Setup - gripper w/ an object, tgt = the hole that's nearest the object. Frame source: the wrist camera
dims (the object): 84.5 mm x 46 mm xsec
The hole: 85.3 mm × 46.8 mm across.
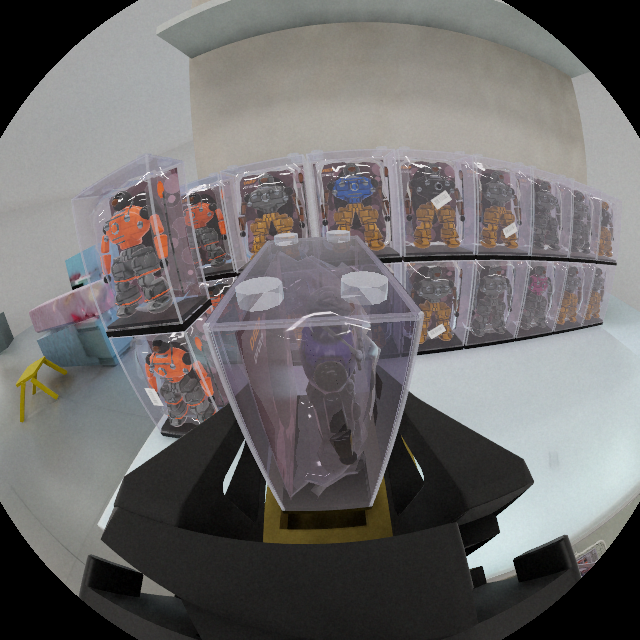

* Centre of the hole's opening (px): (322, 465)
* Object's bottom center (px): (324, 449)
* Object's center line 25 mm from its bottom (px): (322, 426)
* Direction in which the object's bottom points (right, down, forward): [0.05, 0.87, 0.49]
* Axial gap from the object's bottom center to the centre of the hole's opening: 7.0 mm
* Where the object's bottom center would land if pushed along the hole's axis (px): (325, 455)

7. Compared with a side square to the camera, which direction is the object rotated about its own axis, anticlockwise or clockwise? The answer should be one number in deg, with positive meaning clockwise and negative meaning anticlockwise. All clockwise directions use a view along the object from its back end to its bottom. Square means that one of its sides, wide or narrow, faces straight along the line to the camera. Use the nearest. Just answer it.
1.0

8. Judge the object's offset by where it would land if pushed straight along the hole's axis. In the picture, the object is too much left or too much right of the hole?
Too much right

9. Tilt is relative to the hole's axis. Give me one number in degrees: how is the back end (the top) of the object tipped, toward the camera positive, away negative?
+4.5°

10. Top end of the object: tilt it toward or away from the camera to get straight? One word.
away

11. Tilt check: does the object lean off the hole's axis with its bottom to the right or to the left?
Left

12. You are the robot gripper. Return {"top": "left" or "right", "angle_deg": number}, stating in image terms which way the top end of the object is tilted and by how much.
{"top": "right", "angle_deg": 2.9}

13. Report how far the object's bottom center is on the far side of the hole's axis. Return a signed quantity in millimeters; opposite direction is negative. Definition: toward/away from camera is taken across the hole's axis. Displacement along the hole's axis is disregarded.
7.3

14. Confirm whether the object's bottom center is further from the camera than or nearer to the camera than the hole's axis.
Further
